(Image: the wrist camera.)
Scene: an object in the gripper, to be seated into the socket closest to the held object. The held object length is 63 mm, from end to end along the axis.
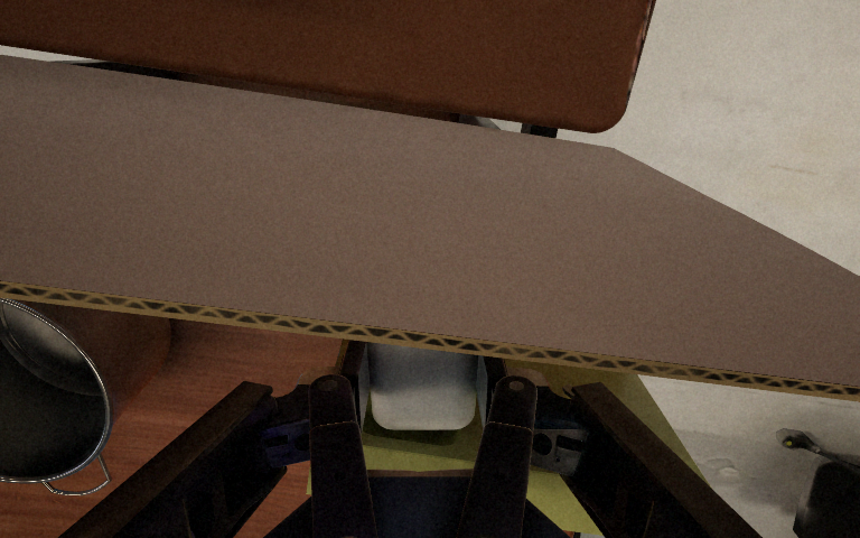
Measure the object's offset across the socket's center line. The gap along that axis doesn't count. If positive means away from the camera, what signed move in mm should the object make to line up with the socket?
+1 mm
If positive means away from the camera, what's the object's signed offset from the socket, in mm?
-1 mm
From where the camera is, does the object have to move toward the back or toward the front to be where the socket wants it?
back
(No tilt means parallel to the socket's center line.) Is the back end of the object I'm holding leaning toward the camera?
Yes.
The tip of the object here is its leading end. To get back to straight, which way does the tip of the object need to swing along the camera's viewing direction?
Toward the camera
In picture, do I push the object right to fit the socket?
No
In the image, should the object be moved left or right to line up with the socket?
Left
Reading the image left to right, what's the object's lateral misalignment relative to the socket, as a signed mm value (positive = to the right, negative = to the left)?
+5 mm
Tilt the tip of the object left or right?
Left
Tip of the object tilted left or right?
Right
